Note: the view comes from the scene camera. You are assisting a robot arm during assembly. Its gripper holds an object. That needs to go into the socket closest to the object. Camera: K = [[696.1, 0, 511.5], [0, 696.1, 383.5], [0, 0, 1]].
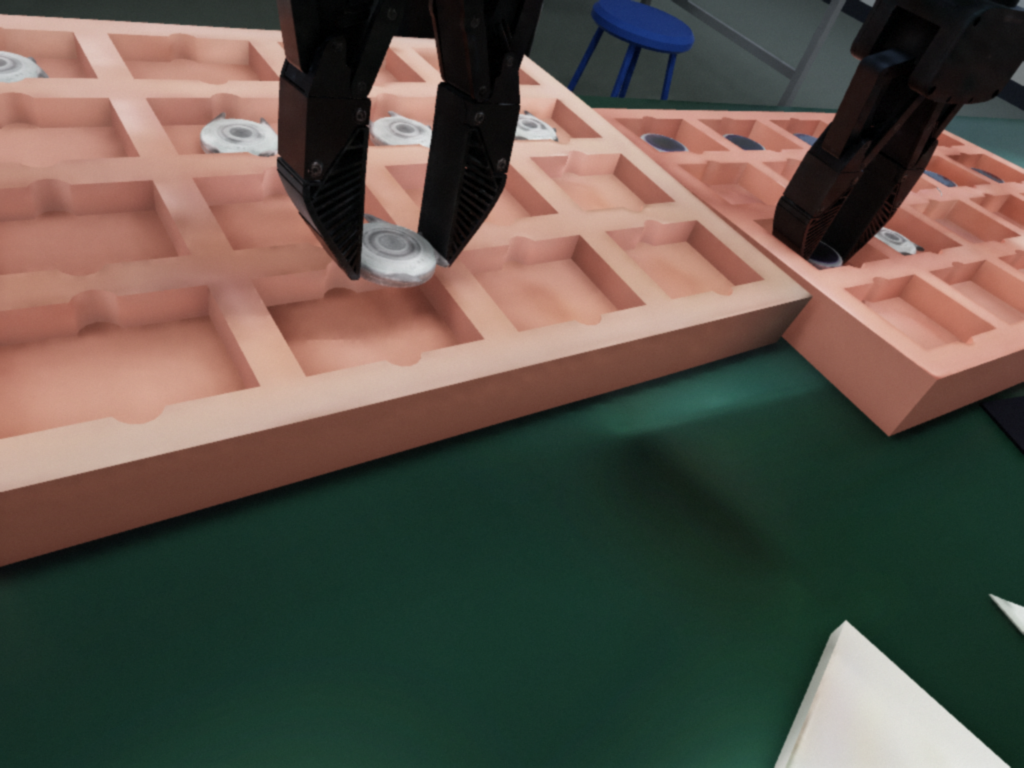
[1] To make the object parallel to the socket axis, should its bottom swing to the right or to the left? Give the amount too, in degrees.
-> right, 2°
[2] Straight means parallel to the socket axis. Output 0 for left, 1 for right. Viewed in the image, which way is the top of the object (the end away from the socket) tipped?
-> 1
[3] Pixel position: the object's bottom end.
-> [388, 262]
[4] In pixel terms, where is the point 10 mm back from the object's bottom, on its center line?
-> [391, 243]
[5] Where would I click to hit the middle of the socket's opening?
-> [369, 310]
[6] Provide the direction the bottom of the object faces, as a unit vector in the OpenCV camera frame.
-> [-0.28, 0.72, 0.63]
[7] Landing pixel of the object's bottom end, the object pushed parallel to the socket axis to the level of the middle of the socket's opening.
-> [385, 279]
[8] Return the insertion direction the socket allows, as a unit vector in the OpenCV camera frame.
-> [-0.25, 0.70, 0.67]
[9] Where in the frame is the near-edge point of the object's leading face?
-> [384, 288]
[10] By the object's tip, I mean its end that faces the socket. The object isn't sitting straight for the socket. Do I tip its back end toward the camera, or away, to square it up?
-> Toward
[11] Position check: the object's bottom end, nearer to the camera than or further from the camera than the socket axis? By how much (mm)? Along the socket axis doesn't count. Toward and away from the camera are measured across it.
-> further, 24 mm
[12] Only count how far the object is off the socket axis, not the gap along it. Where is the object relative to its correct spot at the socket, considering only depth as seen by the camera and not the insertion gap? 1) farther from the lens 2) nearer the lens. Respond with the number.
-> 1
